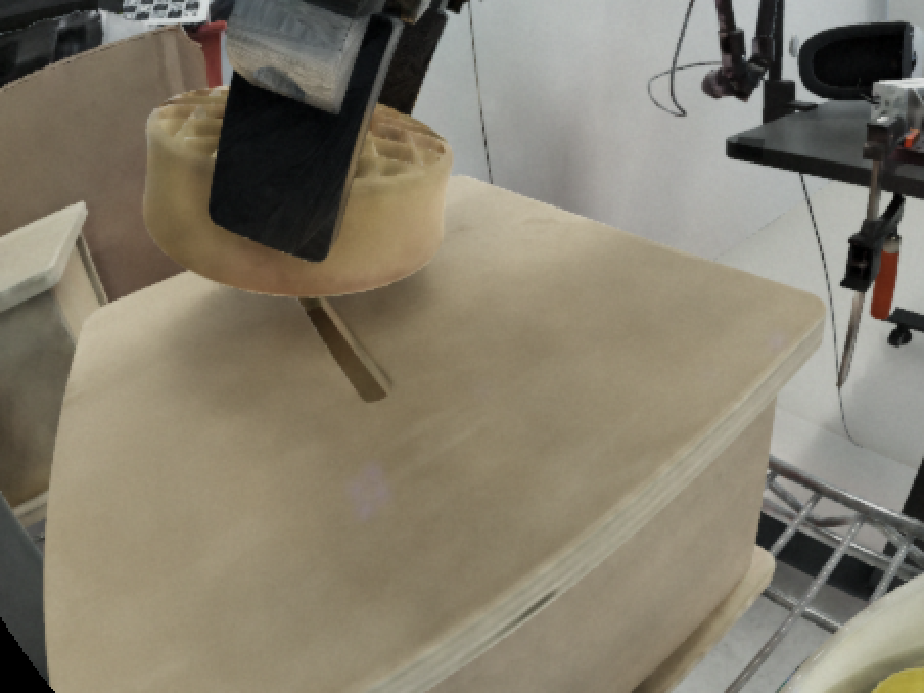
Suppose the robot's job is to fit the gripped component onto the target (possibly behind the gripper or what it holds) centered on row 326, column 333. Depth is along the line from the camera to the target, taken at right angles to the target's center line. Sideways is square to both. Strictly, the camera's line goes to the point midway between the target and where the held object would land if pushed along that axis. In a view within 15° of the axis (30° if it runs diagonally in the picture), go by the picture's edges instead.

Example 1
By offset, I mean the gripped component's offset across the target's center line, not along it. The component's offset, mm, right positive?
-1.1 mm
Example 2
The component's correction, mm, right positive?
1.1 mm
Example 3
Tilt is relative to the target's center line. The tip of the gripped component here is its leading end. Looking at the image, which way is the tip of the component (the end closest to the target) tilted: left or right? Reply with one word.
left
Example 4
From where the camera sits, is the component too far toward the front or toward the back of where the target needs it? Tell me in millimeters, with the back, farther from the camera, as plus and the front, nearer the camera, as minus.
+18.1 mm
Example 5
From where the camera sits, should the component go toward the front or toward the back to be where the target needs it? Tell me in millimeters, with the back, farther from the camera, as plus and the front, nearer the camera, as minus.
-18.1 mm
